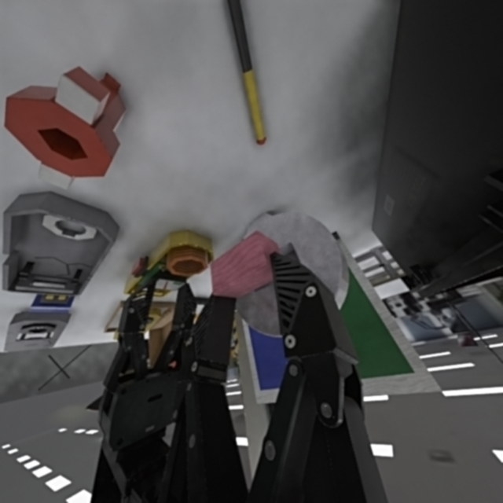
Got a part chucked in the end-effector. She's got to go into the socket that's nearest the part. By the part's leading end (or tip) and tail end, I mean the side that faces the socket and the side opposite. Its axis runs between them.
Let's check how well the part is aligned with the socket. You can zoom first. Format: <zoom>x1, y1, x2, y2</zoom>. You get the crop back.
<zoom>200, 220, 330, 350</zoom>
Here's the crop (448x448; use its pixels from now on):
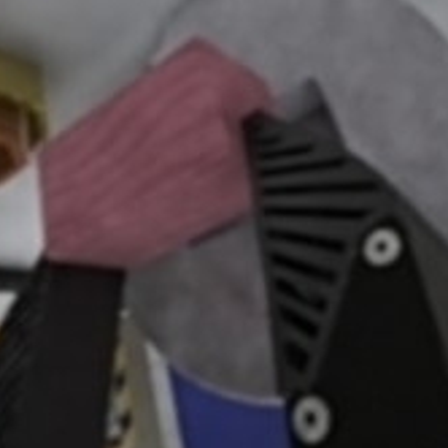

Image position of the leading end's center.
(196, 176)

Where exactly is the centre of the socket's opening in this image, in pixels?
(249, 164)

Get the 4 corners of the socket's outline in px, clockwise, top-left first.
(167, 161), (314, 74), (356, 168), (188, 250)

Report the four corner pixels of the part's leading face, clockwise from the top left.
(113, 172), (266, 76), (306, 182), (130, 270)

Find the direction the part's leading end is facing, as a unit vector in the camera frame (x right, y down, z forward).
[0.63, 0.29, 0.72]

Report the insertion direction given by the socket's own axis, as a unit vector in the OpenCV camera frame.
[0.62, 0.30, 0.72]

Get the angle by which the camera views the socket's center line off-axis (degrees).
34 deg

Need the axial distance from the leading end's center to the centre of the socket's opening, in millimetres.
27 mm

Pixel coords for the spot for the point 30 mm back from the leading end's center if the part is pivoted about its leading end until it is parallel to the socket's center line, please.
(127, 152)

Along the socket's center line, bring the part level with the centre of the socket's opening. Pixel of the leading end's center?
(244, 194)

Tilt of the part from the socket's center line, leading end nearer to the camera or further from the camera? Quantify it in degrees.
0 deg

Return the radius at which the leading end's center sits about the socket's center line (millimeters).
10 mm
